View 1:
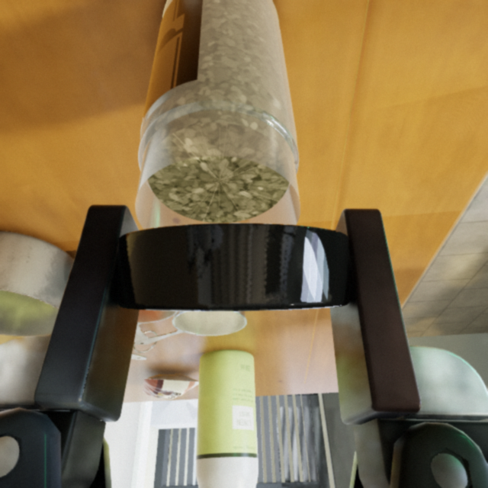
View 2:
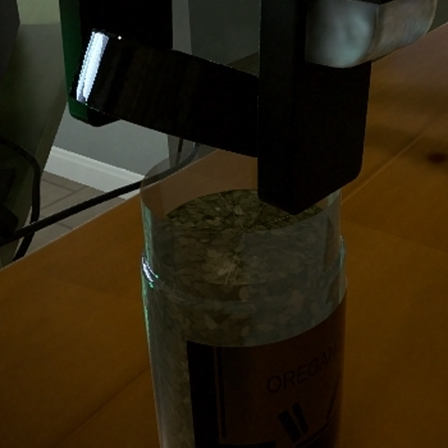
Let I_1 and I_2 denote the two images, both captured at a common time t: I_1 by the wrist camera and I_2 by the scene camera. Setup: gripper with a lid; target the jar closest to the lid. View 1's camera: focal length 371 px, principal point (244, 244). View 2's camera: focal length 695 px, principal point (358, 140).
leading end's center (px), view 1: (234, 241)
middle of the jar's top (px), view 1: (219, 180)
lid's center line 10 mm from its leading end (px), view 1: (234, 290)
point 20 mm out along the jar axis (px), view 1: (218, 245)
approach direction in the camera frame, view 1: [-0.03, -0.84, 0.55]
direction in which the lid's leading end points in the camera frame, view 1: [-0.01, -0.99, 0.12]
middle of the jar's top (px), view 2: (244, 231)
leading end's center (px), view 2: (195, 129)
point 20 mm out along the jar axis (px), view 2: (241, 142)
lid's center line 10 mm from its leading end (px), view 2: (211, 78)
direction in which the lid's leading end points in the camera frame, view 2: [-0.29, 0.96, 0.03]
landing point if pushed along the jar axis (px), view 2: (203, 242)
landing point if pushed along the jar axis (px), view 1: (233, 157)
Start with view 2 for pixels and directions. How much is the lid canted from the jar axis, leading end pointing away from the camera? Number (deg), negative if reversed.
-18.7
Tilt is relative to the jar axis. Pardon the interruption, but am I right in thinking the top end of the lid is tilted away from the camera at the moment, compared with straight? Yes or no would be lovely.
Yes
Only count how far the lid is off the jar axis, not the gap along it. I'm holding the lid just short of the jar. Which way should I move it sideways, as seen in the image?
Right.
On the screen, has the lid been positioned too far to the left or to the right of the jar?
It has been positioned too far to the left.
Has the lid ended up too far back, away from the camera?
No
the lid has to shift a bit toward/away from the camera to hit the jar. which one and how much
away, 2.9 mm
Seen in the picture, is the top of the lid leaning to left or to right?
right
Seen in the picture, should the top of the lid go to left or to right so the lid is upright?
left
